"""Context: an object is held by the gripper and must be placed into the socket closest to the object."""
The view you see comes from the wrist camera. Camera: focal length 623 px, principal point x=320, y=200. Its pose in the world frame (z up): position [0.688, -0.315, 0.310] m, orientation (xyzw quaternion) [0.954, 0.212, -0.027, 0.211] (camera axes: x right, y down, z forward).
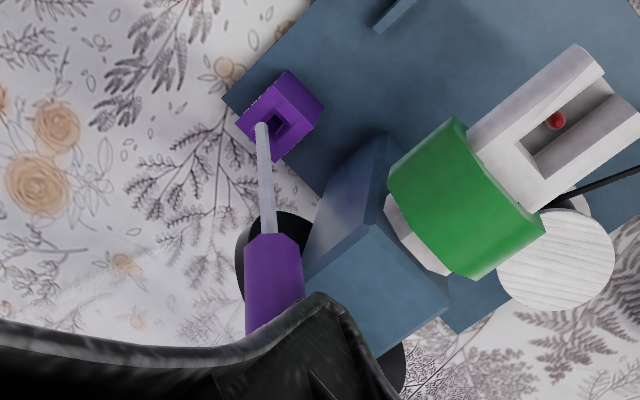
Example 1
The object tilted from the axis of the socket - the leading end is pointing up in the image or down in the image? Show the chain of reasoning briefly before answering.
Leading end at x=261, y=125
50 mm back along its center line: x=266, y=191
If it were straight, that would be at x=227, y=168
The difference has a component of 23.6 px down in the image
At about 2.78 px/mm, that's 23.6 / 2.78 = 8.5 mm
Its back end leans asin(8.5 / 50) = 10° that way, so its leading end points up in the image
Answer: up

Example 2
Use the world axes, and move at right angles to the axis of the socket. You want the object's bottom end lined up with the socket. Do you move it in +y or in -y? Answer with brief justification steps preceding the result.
Move right ≈ -0.4 mm, along [0.92, 0.40, 0.00]
Move down in the image ≈ 7.4 mm, along [0.40, -0.92, 0.00]
y: -0.4 × 0.4 + 7.4 × -0.92 = -7.0 mm
Answer: -y

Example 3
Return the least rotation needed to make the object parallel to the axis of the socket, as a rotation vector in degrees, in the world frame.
[-3, -17, 0]

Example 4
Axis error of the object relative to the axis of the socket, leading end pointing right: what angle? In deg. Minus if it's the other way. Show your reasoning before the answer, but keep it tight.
Leading end at x=261, y=125
50 mm back along its center line: x=266, y=191
If it were straight, that would be at x=227, y=168
The difference has a component of 36.4 px right
At about 2.91 px/mm, that's 36.4 / 2.91 = 12.5 mm
Its back end leans asin(12.5 / 50) = 14° that way, so its leading end points left
Answer: -14

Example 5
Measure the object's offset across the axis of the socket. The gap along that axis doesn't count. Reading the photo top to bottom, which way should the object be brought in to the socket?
Toward the bottom

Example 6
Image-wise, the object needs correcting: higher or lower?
Lower

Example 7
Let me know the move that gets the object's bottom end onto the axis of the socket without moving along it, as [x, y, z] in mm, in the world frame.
[2.5, -7.0, 0.0]

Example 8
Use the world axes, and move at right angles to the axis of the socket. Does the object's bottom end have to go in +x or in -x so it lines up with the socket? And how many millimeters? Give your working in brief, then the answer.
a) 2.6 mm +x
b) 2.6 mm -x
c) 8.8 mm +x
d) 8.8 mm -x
Move right ≈ -0.4 mm, along [0.92, 0.40, 0.00]
Move down in the image ≈ 7.4 mm, along [0.40, -0.92, 0.00]
x: -0.4 × 0.92 + 7.4 × 0.4 = 2.6 mm
Answer: a
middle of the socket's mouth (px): x=273, y=125
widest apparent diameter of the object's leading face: 12 px
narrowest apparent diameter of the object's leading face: 11 px
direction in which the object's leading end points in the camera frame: [-0.11, -0.54, 0.83]
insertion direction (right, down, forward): [0.14, -0.39, 0.91]
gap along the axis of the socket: 25.4 mm
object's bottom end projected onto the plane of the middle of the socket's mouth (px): x=274, y=109
